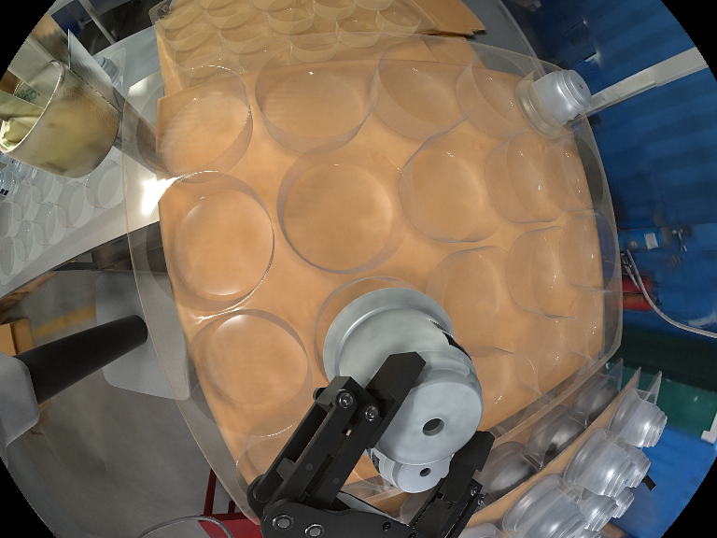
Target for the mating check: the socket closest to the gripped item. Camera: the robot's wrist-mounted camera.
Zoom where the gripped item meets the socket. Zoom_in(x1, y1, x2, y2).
zoom_in(210, 200, 490, 480)
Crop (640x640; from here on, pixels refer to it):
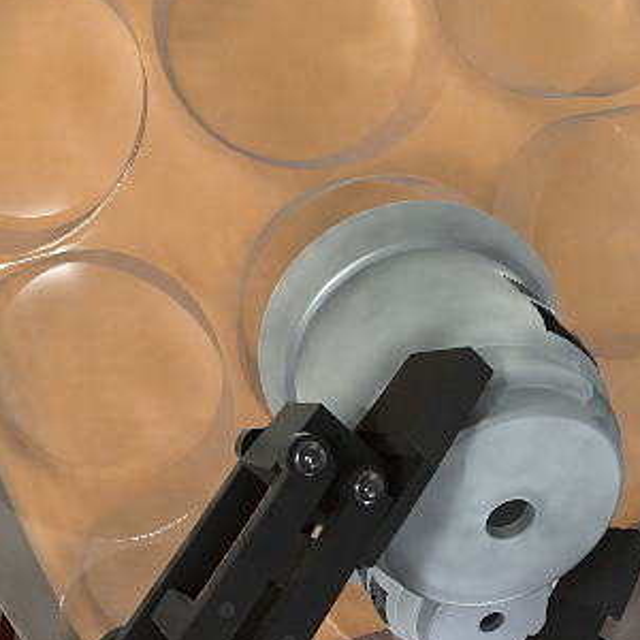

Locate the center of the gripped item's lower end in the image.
(414, 350)

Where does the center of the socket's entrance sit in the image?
(391, 328)

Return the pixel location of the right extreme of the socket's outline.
(527, 315)

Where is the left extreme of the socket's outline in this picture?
(236, 336)

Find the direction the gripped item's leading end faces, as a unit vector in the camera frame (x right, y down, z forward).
[-0.11, -0.12, 0.99]

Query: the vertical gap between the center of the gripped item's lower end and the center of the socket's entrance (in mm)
22

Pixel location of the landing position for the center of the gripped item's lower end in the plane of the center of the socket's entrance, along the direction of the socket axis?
(392, 330)

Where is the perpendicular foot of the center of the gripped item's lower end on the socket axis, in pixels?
(413, 348)

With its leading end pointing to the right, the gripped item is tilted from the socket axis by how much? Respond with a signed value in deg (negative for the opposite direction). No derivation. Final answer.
+5.7

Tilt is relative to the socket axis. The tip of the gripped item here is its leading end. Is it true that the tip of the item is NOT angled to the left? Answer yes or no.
yes

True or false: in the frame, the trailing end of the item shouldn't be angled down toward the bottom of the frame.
True

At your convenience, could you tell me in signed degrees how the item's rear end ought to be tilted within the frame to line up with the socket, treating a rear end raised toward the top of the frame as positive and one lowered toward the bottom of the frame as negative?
+5.5°

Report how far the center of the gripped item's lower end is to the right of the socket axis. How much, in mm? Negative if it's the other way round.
0

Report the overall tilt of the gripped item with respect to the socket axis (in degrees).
8.0

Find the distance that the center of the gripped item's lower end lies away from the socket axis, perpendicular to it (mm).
1
